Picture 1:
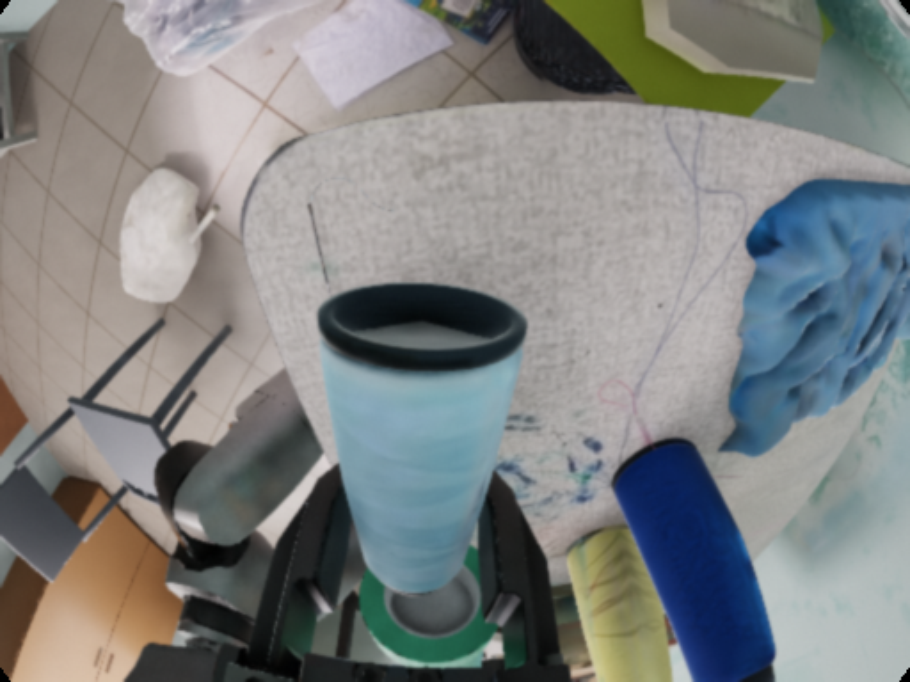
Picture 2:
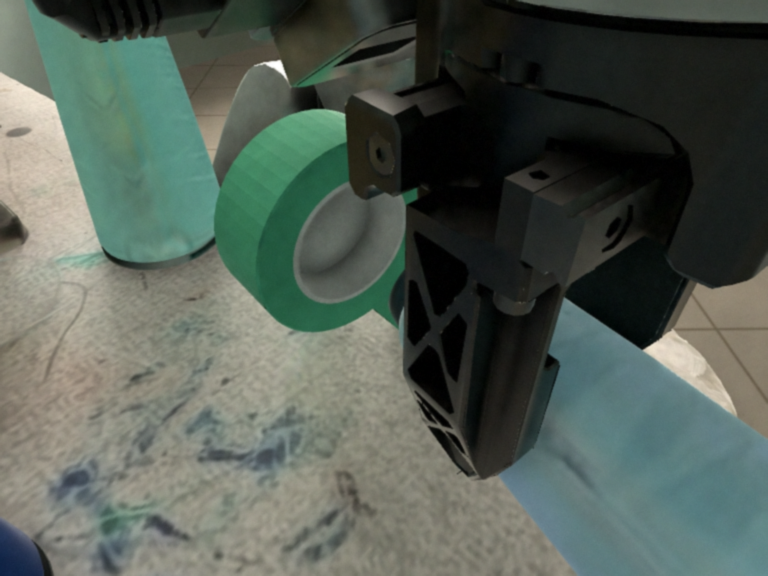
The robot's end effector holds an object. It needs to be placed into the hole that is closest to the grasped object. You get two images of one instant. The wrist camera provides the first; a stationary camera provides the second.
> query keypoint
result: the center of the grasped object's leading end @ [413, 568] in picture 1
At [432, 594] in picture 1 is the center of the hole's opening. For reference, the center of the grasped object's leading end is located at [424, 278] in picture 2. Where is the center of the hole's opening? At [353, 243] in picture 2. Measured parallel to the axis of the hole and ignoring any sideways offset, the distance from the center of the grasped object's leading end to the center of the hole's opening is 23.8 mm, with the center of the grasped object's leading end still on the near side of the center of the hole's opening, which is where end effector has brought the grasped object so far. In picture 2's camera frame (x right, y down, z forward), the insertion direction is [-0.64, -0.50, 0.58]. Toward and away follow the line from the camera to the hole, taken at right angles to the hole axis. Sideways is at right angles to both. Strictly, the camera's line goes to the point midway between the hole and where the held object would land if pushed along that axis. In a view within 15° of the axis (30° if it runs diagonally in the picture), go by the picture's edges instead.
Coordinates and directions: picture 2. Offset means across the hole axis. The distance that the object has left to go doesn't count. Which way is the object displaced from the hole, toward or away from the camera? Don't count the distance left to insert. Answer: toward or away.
away
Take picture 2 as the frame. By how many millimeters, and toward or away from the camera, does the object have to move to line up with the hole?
7 mm toward the camera.
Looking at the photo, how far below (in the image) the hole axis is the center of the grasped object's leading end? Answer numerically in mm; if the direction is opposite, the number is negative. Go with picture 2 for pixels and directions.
-4
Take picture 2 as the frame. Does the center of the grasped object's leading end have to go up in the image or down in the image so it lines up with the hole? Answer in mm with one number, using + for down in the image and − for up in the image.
+4
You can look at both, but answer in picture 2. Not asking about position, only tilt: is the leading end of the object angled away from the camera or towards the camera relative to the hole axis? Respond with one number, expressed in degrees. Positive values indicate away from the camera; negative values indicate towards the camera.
-6
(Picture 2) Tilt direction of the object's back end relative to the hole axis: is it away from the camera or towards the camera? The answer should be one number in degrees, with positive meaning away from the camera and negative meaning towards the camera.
+6
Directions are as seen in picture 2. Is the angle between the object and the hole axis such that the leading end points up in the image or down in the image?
Up
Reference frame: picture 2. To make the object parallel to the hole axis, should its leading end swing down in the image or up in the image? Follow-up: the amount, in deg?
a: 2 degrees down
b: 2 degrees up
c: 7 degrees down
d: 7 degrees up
c
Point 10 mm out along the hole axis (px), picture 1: [432, 587]
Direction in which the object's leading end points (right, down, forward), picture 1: [-0.08, 0.92, 0.39]
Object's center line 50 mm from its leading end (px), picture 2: [558, 405]
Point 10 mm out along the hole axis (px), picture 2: [374, 258]
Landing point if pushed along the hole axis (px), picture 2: [373, 241]
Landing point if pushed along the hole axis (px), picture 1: [415, 588]
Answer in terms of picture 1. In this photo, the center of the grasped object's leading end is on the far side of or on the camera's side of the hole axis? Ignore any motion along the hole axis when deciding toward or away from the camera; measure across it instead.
Far side
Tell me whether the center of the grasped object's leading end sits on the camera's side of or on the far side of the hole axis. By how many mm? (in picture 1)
Far side, 3 mm
